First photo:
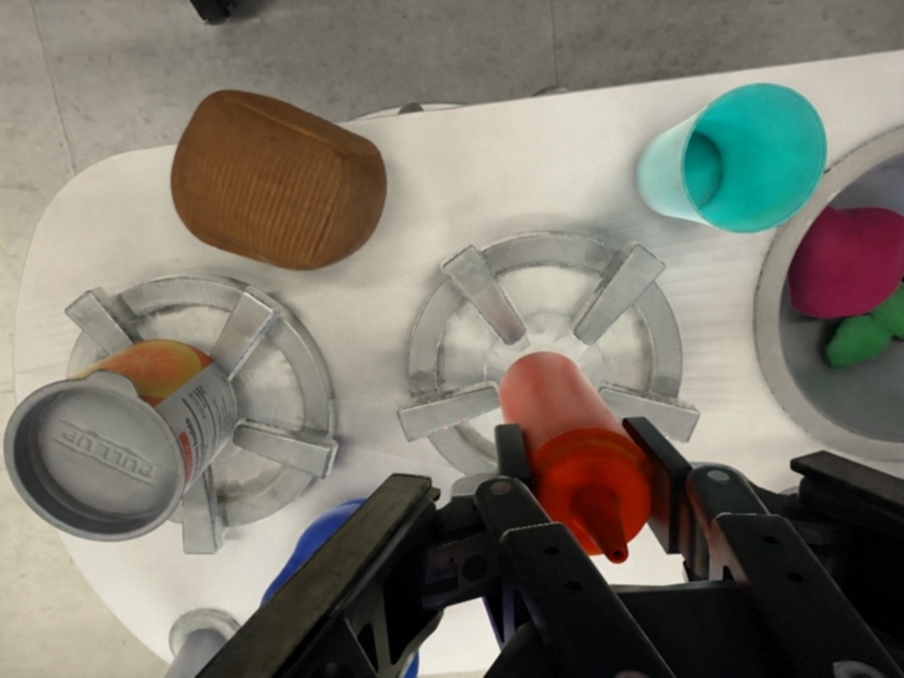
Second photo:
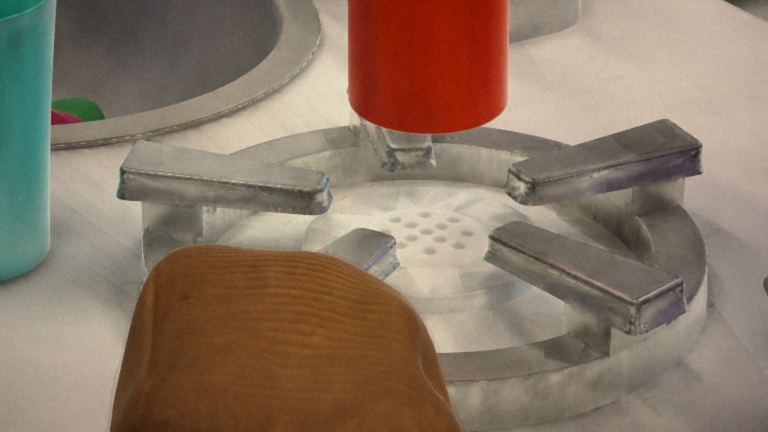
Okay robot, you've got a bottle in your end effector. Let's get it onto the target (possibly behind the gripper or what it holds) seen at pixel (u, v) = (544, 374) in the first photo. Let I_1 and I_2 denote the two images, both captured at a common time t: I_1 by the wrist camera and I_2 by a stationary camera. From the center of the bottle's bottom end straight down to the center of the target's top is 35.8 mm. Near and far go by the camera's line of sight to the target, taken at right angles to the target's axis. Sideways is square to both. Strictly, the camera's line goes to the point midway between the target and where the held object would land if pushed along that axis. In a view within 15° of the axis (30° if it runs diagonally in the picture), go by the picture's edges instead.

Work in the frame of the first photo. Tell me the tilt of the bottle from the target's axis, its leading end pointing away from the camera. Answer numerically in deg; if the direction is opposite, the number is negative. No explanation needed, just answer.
1

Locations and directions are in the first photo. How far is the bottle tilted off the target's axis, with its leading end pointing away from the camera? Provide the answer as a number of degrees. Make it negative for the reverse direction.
1

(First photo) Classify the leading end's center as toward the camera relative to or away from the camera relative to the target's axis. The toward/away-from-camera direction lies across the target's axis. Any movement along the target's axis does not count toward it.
Toward

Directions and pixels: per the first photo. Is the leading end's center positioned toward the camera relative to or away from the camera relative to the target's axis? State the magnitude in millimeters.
Toward, 5.3 mm
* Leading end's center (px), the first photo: (542, 392)
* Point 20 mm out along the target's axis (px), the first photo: (551, 387)
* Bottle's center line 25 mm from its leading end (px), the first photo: (551, 413)
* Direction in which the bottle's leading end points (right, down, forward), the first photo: [0.02, -0.21, 0.98]
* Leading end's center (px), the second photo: (428, 102)
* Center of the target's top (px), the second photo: (424, 231)
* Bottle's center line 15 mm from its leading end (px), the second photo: (428, 40)
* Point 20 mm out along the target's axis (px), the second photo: (426, 153)
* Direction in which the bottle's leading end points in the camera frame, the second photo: [0.00, 0.89, 0.46]
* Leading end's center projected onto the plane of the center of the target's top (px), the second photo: (424, 245)
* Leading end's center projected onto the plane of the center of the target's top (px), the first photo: (531, 368)
